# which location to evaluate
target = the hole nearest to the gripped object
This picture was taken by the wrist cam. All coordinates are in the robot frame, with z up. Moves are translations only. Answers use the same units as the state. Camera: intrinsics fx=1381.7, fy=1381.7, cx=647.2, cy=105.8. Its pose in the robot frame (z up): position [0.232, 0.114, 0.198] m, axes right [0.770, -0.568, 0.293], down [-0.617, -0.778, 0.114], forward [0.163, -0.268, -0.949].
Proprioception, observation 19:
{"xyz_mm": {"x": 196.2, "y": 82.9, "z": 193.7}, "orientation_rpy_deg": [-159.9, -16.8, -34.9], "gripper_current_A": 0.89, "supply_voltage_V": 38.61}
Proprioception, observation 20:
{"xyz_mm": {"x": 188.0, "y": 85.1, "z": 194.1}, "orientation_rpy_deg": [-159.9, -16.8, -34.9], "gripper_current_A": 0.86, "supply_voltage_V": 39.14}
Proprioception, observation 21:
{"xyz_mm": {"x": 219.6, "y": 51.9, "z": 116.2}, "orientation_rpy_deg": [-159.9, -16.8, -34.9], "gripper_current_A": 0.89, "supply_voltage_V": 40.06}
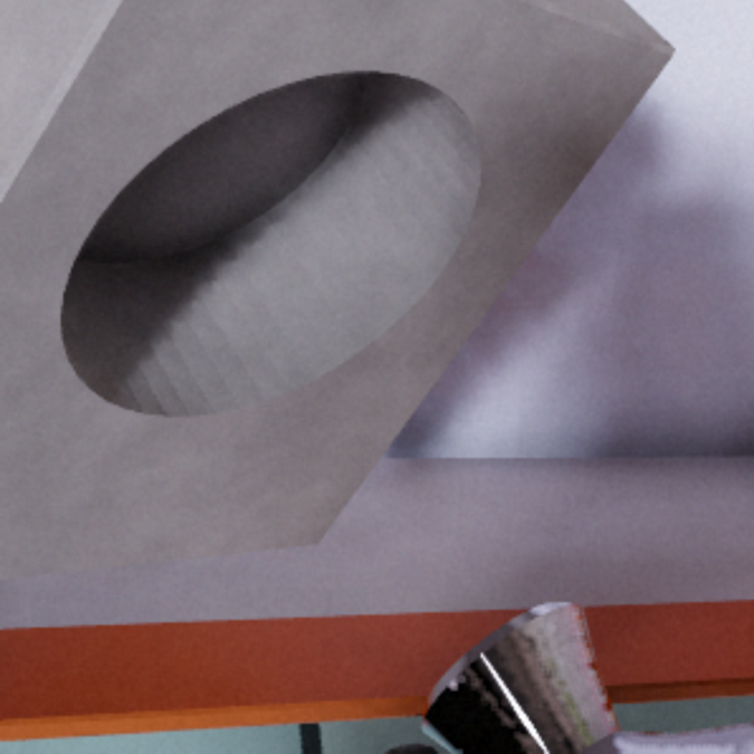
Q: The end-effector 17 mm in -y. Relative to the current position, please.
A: {"x": 0.0, "y": -17.0, "z": 0.0}
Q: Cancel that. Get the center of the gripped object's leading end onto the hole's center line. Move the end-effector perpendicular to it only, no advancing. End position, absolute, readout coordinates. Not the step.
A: {"x": 224.0, "y": 54.6, "z": 118.6}
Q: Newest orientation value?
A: [-159.9, -16.8, -34.9]
